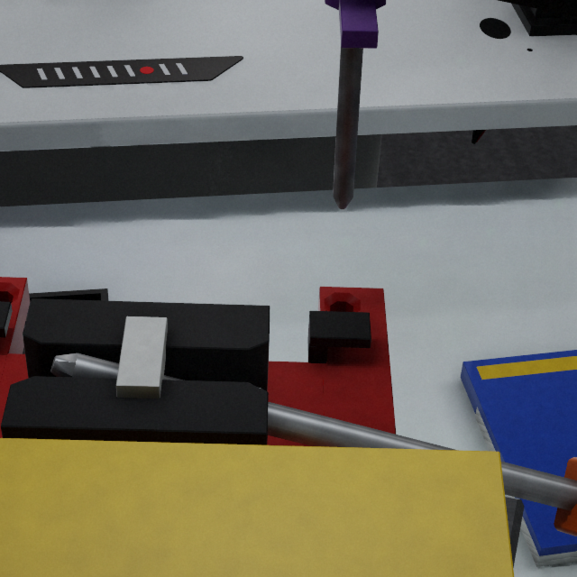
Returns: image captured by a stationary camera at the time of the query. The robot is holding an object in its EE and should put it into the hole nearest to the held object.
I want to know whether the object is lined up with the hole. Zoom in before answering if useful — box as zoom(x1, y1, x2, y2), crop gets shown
zoom(240, 110, 480, 350)
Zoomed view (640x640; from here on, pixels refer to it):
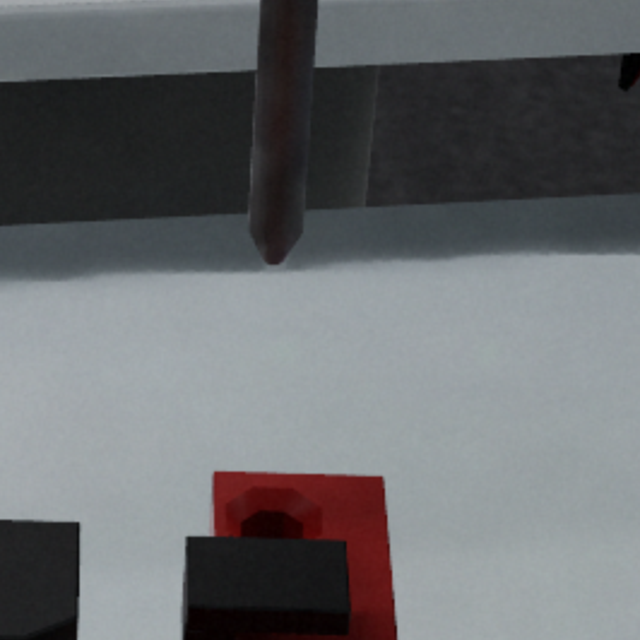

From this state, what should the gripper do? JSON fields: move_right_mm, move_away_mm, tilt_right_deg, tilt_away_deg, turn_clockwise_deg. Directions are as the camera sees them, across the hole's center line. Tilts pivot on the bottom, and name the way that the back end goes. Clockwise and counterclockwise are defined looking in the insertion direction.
{"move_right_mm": 2.5, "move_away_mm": -5.2, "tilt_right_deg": 1, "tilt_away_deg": 0, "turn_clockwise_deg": 0}
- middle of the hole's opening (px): (273, 518)
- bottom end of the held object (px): (273, 261)
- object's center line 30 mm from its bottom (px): (287, 35)
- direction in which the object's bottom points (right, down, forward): [-0.02, 0.76, 0.65]
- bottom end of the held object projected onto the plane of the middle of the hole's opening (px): (254, 488)
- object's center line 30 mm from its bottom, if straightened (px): (292, 35)
